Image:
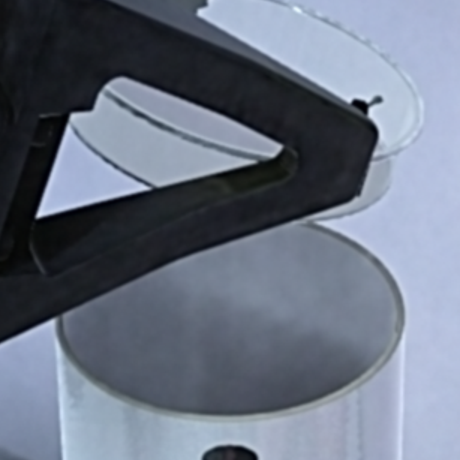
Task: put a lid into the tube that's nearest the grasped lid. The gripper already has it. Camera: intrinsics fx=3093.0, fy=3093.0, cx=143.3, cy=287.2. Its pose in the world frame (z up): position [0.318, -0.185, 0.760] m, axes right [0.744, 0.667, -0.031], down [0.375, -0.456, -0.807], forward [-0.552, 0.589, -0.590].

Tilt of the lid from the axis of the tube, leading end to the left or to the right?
Left

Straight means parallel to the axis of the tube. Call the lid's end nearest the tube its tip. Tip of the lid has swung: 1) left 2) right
1

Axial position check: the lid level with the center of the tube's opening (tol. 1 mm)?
No

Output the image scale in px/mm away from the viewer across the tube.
3.2

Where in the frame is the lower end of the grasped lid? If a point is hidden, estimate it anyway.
(226, 131)

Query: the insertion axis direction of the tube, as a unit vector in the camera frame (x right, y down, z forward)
[0.03, 0.81, 0.59]

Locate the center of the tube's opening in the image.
(229, 310)

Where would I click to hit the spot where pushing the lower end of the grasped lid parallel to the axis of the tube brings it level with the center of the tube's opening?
(229, 313)

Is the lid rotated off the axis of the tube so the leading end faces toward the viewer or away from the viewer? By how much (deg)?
6° toward

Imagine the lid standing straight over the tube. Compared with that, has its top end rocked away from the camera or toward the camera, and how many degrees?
Away from the camera, 6 degrees.

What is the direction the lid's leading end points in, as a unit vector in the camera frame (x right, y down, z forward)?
[-0.24, 0.83, 0.49]

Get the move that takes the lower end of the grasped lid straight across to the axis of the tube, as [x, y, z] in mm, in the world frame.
[-0.6, 0.7, 0.0]

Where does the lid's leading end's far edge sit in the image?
(220, 54)

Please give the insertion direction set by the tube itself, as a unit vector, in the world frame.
[0.00, 0.00, -1.00]

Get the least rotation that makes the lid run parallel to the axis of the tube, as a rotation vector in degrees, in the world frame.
[15, -8, 0]

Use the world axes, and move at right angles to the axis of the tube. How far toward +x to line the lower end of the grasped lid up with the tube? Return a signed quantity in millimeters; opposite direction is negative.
-0.6
